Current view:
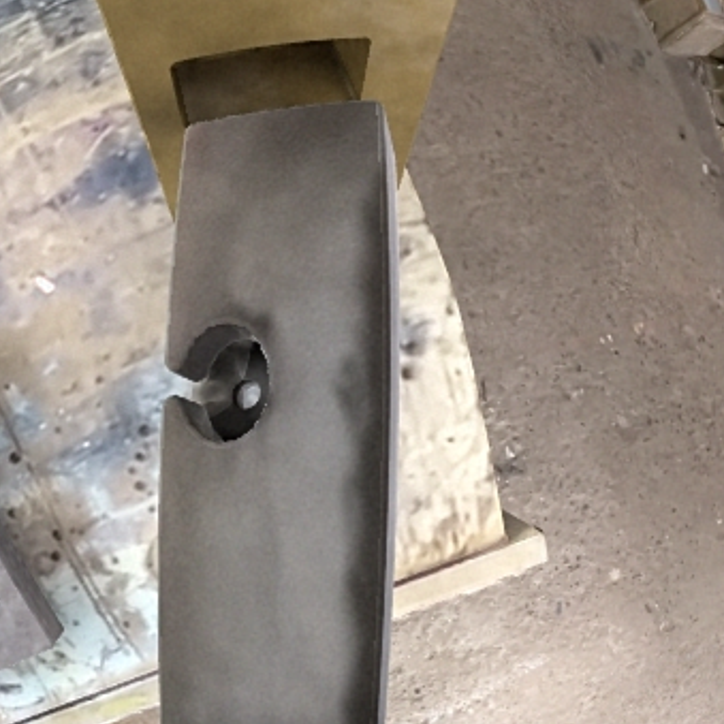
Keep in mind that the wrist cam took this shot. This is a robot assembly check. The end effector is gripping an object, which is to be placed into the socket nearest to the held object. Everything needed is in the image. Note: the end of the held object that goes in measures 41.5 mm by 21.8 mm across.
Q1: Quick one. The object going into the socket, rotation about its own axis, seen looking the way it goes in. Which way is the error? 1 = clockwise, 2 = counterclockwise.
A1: 2
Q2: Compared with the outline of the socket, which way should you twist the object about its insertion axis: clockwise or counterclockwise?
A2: Twist it clockwise.
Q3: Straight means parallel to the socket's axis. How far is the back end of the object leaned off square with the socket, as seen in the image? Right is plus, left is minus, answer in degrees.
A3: -14.1°
